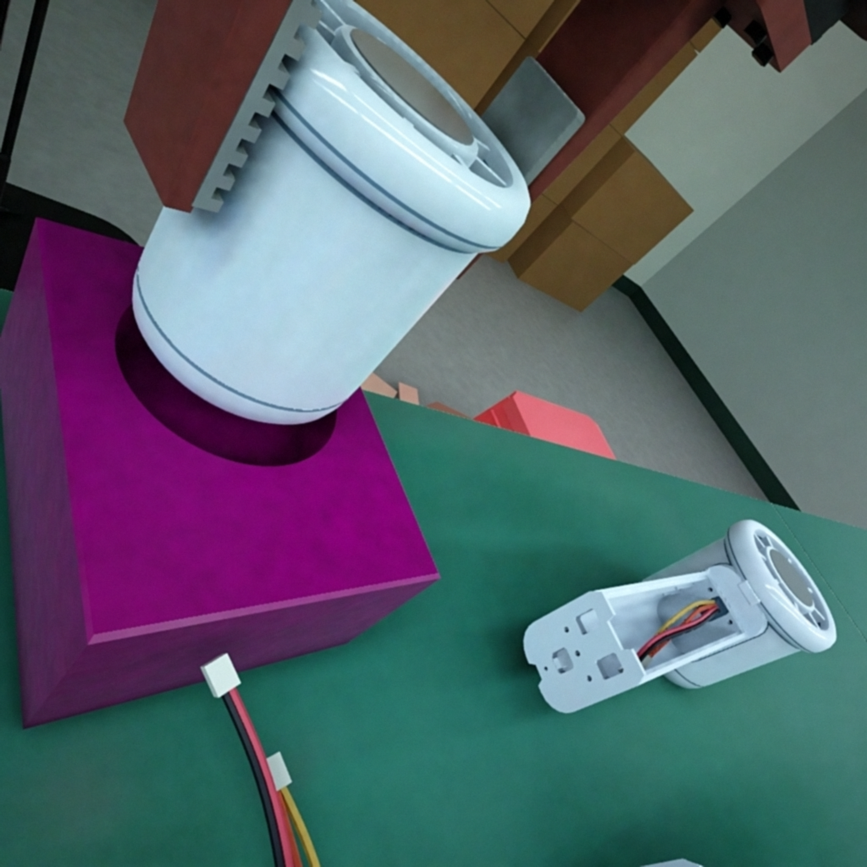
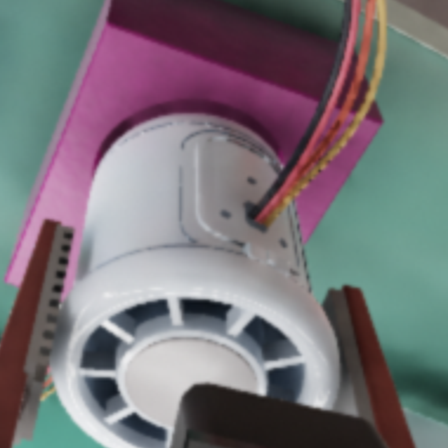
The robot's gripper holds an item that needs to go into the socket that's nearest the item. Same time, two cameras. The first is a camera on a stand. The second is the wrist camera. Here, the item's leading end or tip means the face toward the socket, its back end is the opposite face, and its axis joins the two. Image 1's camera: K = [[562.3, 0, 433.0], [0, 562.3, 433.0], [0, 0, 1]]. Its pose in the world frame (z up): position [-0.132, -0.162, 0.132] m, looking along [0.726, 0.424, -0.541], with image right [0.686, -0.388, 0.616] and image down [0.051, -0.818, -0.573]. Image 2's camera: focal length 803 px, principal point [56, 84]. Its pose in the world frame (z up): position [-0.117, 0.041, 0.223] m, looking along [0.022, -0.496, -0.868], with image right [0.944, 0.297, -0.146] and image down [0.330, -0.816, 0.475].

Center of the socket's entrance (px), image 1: [238, 370]
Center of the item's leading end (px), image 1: [246, 341]
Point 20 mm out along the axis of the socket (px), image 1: [279, 311]
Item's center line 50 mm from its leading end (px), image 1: [369, 157]
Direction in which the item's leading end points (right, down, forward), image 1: [-0.62, 0.57, 0.54]
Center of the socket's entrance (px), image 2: [188, 183]
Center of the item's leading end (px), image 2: [190, 189]
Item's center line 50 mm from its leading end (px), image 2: [190, 332]
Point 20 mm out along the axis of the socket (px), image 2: [188, 229]
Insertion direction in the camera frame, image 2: [0.15, -0.48, 0.87]
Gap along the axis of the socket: 0.0069 m
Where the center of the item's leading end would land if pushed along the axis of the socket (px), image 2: [190, 174]
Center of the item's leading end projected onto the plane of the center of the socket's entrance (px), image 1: [233, 361]
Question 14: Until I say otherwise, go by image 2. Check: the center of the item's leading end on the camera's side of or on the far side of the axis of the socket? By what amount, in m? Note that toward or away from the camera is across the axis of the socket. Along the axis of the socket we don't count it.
Camera's side, 0.0028 m
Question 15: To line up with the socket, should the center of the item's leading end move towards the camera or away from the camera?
Away
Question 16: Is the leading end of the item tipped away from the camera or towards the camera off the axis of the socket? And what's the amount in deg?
0 degrees
